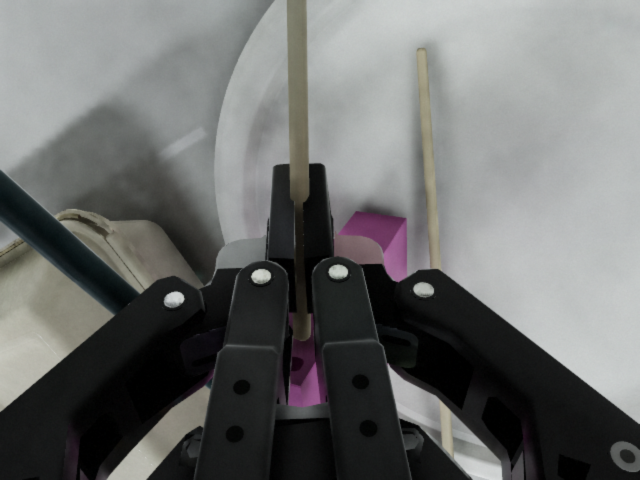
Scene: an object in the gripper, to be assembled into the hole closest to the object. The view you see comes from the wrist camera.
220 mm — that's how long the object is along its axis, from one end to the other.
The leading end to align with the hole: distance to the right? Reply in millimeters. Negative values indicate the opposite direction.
-3.4
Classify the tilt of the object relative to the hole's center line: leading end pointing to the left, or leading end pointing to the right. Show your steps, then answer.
Leading end at (302, 337)
50 mm back along its center line: (299, 165)
If it were straight, that would be at (281, 178)
The difference has a component of 20.6 px to the right
At about 4.03 px/mm, that's 20.6 / 4.03 = 5.1 mm
Its rear end leans asin(5.1 / 50) = 6° that way, so its leading end points to the left
=> Left
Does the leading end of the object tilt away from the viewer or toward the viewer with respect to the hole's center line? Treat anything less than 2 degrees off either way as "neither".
Toward
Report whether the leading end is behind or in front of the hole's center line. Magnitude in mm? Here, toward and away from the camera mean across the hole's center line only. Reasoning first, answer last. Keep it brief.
Leading end at (302, 337), hole at (293, 363)
Gap along the axis ≈ 1.2 mm
Pushed straight in, it lands at (302, 340)
Its miss has a component of 21.9 px away from the viewer
Scale that way ≈ 2.42 px/mm
Offset = 21.9 / 2.42 = 9.0 mm
=> 9.0 mm behind
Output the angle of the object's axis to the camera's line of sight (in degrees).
60
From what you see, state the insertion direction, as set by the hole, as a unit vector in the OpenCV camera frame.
[0.08, 0.85, 0.52]
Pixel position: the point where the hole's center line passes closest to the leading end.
(292, 360)
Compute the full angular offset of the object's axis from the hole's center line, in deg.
12
